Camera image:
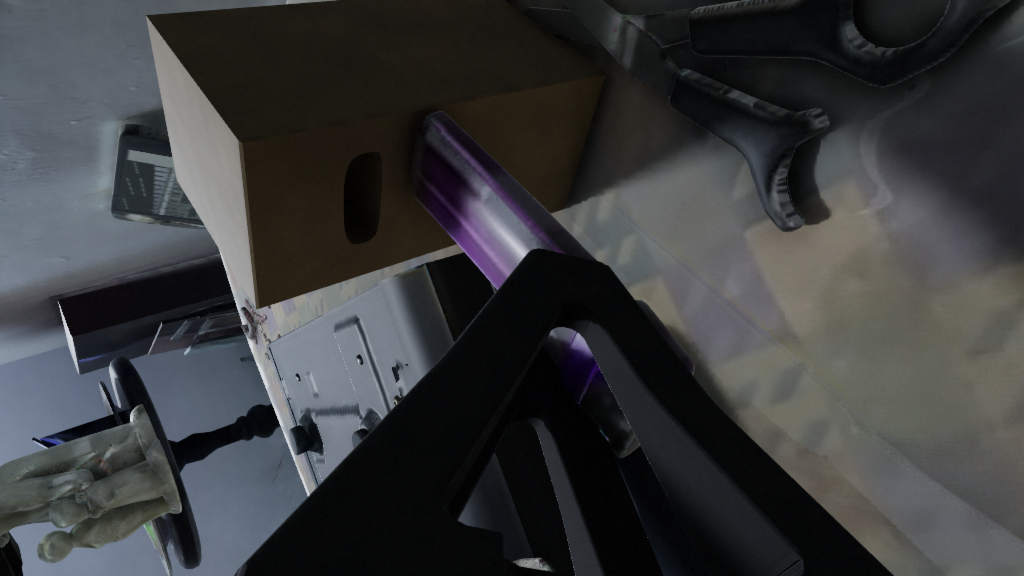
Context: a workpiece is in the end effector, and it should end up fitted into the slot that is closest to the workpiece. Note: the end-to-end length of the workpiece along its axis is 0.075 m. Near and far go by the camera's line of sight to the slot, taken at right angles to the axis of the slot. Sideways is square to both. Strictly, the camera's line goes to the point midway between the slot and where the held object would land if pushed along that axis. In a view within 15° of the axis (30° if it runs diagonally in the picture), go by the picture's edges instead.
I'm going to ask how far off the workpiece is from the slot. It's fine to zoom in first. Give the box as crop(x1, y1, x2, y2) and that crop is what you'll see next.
crop(300, 0, 600, 300)
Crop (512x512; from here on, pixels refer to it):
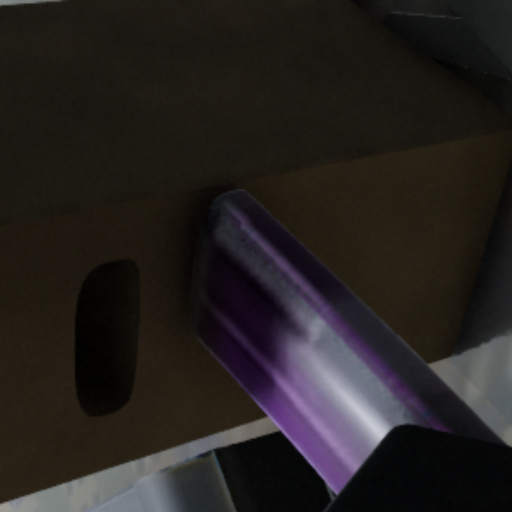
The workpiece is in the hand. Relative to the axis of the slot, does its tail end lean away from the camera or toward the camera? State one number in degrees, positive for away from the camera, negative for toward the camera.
3
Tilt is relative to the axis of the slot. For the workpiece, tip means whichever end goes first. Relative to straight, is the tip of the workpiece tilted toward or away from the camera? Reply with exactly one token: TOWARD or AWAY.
TOWARD
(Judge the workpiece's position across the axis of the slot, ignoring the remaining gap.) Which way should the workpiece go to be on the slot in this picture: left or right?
left
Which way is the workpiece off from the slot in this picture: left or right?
right
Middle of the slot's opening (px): [107, 343]
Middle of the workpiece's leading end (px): [215, 265]
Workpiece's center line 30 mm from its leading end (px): [350, 415]
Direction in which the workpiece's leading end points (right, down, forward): [-0.59, -0.67, 0.45]
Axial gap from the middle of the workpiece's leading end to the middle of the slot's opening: 2 mm
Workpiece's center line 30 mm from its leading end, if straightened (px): [352, 403]
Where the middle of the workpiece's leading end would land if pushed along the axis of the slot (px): [209, 258]
